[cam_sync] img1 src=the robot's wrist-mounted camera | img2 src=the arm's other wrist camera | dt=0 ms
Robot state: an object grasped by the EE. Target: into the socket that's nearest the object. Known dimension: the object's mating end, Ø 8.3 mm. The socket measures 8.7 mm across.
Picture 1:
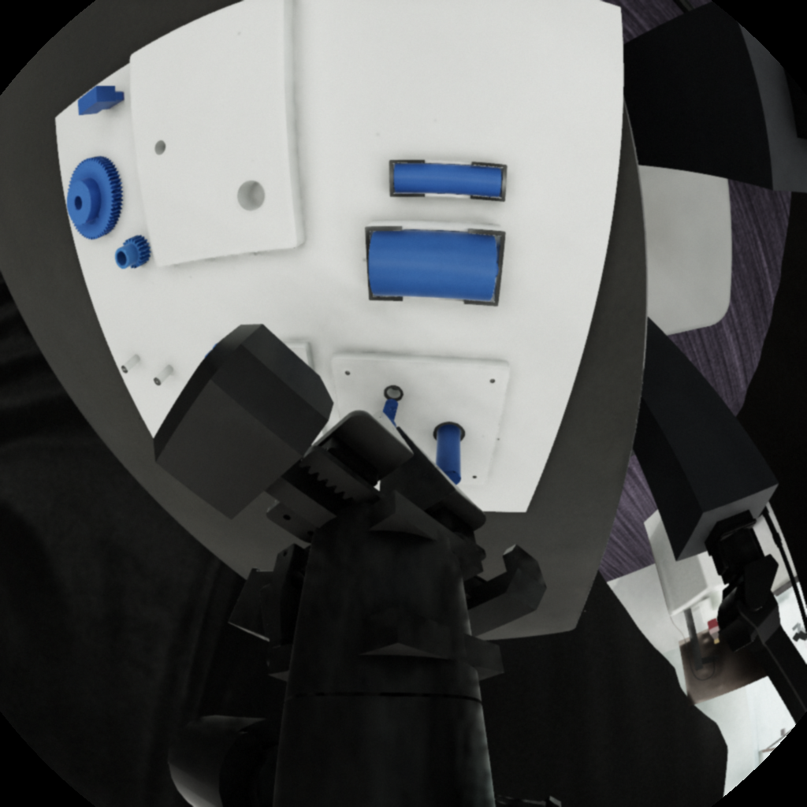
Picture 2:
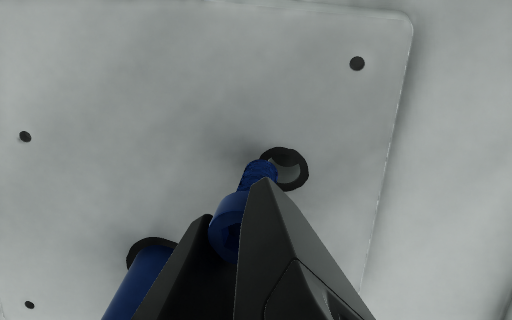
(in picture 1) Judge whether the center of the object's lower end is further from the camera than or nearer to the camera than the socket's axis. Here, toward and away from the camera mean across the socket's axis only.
further

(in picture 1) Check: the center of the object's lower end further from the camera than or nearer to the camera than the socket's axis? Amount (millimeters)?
4.8 mm further

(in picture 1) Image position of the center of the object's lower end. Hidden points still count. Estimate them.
[391, 403]

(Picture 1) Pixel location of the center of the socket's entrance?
[393, 393]

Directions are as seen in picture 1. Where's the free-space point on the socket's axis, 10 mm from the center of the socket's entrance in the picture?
[391, 403]

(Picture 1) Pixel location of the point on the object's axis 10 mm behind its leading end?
[389, 413]

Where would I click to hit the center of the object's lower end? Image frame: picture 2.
[261, 173]

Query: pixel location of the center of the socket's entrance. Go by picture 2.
[282, 169]

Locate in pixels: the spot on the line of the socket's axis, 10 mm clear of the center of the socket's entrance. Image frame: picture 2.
[278, 190]

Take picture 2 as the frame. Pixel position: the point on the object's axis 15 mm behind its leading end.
[250, 204]

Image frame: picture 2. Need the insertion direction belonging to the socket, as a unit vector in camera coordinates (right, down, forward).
[0.15, -0.45, 0.88]

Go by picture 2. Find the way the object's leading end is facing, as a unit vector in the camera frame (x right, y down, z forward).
[0.16, -0.43, 0.89]

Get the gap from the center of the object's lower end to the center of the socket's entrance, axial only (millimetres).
4.5

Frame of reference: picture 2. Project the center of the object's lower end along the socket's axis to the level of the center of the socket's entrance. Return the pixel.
[263, 165]

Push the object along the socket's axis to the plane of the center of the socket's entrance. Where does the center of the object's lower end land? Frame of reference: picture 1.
[392, 399]
